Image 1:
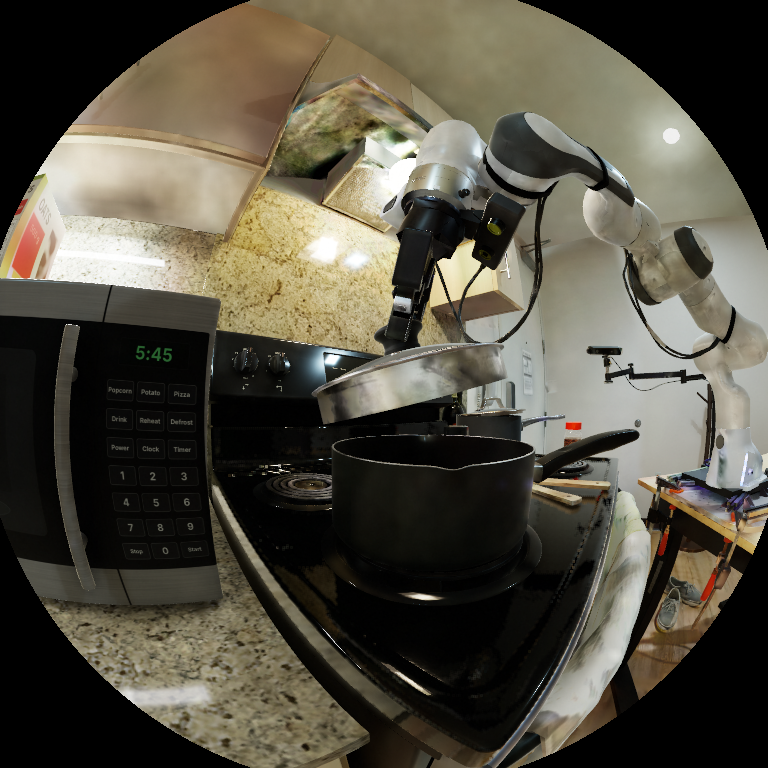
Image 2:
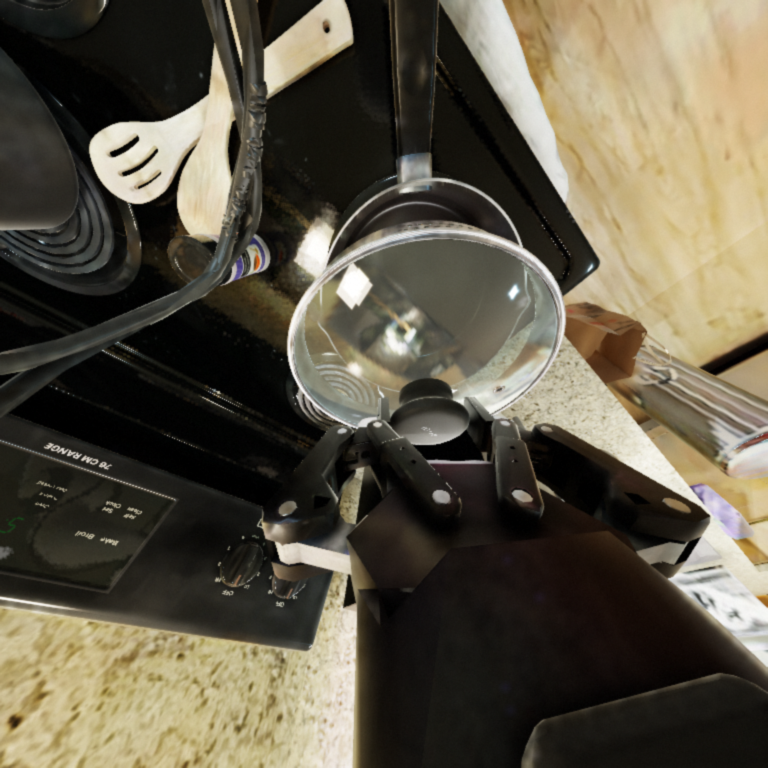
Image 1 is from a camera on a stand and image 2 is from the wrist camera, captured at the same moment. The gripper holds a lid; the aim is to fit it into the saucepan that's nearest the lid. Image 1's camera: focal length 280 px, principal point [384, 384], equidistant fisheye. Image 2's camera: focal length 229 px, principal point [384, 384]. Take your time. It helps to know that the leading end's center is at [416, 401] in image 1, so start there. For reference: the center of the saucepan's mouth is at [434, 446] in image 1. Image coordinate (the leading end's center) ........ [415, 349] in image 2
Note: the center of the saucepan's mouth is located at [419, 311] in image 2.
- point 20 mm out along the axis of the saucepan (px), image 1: [434, 426]
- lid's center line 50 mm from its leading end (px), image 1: [404, 356]
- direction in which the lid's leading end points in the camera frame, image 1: [0.24, 0.97, -0.07]
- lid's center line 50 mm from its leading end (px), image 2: [422, 392]
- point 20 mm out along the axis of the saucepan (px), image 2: [421, 318]
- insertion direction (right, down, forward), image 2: [0.03, -0.57, 0.82]
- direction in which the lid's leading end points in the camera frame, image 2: [-0.01, -0.76, 0.65]
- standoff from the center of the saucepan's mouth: 45.7 mm
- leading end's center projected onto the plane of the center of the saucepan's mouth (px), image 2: [411, 330]
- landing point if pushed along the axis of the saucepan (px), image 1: [415, 445]
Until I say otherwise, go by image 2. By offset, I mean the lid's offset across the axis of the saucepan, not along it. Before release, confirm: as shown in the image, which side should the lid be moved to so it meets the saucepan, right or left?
Right
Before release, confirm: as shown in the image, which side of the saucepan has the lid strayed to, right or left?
Left
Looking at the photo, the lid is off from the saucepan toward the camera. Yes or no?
No
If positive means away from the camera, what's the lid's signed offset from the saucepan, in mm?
+17.0 mm
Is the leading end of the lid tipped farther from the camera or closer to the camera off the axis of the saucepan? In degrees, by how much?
closer, 14 degrees
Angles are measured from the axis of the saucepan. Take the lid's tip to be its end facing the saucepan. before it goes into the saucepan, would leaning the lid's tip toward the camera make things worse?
yes
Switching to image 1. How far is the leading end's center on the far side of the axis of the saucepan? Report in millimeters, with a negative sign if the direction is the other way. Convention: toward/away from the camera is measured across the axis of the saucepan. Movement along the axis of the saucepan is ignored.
6.9
